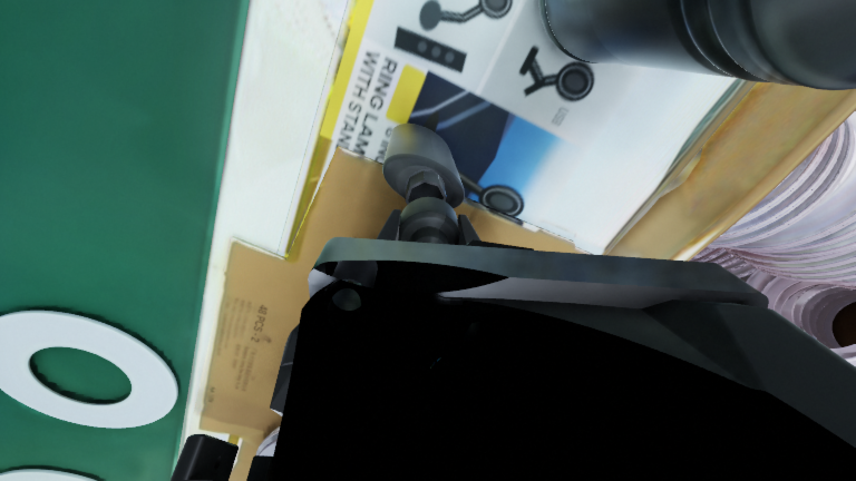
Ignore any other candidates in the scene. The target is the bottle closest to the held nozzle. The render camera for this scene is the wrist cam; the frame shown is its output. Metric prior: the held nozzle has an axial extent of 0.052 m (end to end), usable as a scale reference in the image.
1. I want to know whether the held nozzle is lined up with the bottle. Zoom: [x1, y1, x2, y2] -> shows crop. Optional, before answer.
[380, 170, 500, 290]
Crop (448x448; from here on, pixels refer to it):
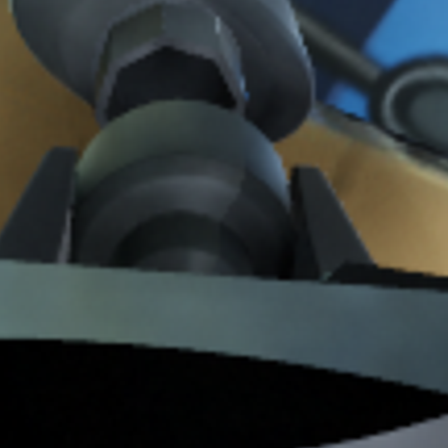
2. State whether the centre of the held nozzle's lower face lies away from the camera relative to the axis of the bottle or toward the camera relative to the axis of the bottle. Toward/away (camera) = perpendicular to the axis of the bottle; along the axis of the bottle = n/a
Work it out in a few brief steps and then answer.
Leading end at (180,199), bottle at (170,109)
Gap along the axis ≈ 23.5 mm
Pushed straight on, it lands at (173,119)
Its miss has a component of 10.3 px away from the camera
Scale that way ≈ 6.81 px/mm
Offset = 10.3 / 6.81 = 1.5 mm
So: away
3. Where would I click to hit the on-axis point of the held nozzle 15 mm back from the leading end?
(181,263)
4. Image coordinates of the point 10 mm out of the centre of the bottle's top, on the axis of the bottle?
(173,140)
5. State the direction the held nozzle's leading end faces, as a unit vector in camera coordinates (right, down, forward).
[-0.01, -0.51, 0.86]
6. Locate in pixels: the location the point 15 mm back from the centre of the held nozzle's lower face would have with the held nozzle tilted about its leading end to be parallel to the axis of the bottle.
(185,263)
